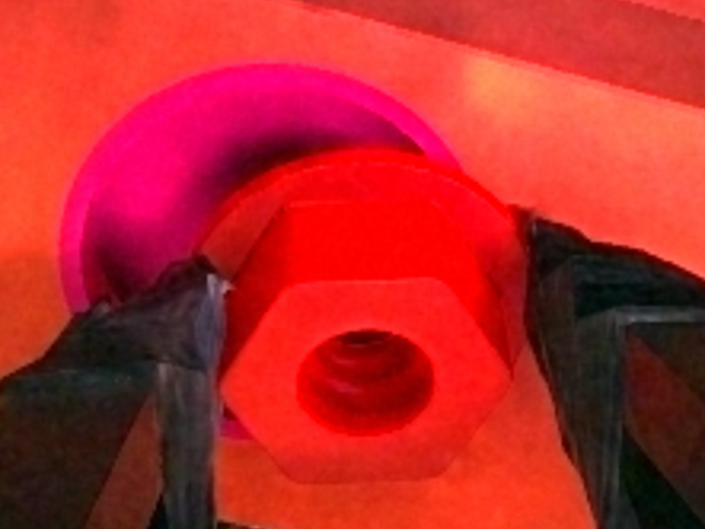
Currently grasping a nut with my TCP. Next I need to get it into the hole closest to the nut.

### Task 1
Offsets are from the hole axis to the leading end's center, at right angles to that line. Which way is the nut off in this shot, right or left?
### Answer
It's off to the right.

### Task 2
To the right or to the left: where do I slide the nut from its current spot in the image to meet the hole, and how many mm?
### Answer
To the left, 9 mm

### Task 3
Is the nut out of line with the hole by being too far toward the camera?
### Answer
No

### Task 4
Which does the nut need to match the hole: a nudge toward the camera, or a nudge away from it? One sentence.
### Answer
It needs a nudge toward the camera.

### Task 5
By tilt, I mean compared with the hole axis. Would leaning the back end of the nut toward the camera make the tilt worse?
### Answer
No

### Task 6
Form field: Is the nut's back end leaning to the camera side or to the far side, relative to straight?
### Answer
The back end leans 9° to the far side.
